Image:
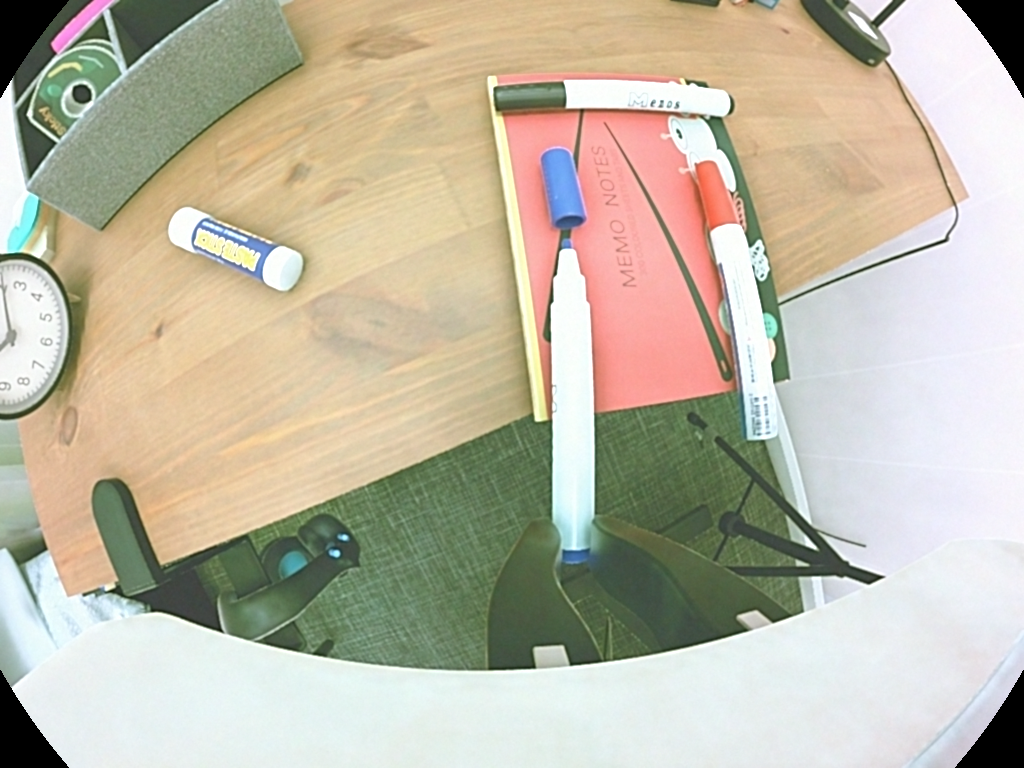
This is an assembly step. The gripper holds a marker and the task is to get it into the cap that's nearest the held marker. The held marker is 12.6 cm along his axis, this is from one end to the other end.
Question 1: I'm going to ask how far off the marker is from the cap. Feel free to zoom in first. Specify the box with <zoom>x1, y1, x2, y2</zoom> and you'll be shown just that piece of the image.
<zoom>520, 210, 630, 320</zoom>
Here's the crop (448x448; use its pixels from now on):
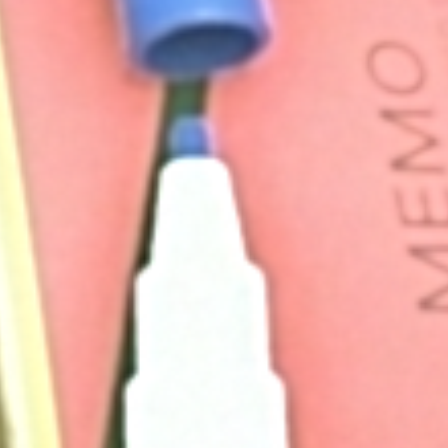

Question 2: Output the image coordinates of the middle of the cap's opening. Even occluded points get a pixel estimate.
(201, 49)

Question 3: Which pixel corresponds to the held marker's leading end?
(191, 123)

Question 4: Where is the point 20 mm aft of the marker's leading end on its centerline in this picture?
(200, 302)

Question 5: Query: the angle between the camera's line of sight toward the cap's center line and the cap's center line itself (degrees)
65

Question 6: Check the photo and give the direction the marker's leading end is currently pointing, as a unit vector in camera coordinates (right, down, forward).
[0.00, -0.99, 0.16]

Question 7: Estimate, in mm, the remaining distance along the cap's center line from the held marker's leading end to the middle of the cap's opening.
7.4 mm

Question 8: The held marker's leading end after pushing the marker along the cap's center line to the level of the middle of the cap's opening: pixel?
(179, 59)

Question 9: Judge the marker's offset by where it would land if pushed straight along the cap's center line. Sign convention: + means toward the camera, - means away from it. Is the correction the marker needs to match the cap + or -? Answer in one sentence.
The correction is +.

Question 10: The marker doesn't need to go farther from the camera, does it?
No, it doesn't.

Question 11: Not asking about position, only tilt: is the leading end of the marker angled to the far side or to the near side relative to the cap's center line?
Far side

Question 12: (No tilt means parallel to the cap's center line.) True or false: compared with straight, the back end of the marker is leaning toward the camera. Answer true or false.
true

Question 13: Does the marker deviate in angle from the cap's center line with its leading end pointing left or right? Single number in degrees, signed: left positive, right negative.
-6

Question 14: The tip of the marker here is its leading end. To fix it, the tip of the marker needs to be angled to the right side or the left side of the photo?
It needs to be angled to the left side.

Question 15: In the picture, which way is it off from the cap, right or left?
left
